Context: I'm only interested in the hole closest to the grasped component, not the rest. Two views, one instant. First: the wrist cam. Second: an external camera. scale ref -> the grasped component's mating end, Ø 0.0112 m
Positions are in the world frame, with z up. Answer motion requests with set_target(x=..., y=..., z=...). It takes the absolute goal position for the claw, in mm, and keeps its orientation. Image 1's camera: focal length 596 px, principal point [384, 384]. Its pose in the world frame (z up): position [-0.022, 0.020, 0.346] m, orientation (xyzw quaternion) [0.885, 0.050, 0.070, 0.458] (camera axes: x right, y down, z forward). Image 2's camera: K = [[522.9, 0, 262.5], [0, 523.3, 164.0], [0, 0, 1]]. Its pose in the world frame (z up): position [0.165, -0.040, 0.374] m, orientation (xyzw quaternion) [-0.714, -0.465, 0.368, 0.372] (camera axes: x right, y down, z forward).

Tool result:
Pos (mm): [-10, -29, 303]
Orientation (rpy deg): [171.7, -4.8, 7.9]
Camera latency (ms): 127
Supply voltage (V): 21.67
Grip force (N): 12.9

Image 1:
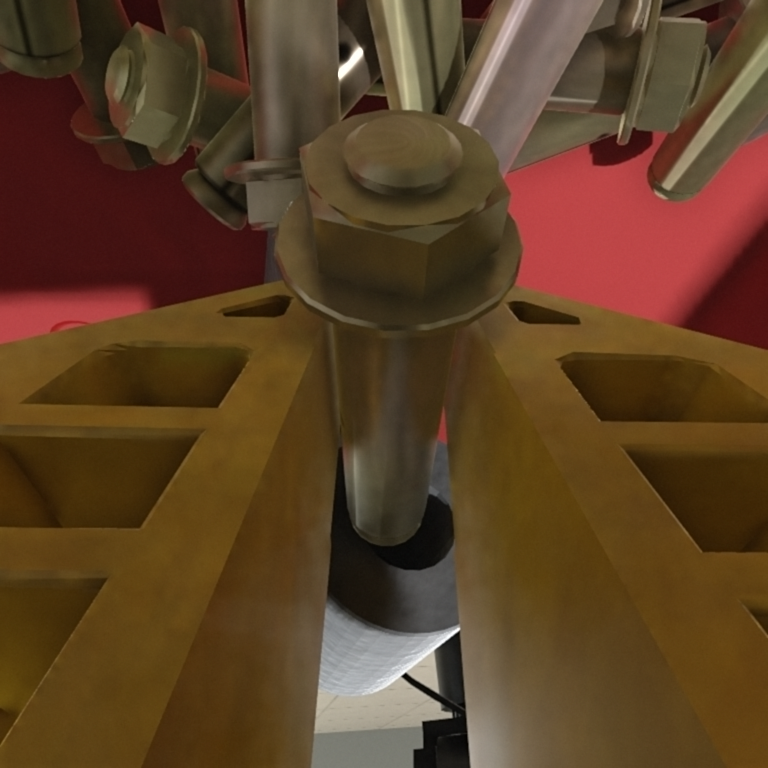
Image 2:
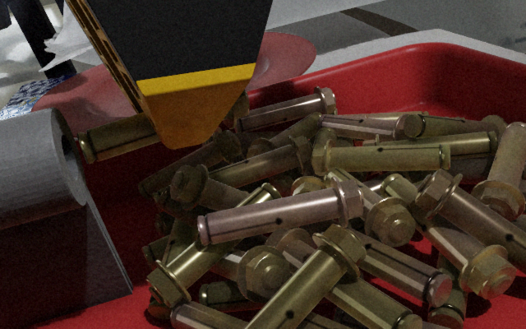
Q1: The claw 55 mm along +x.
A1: set_target(x=45, y=-29, z=303)
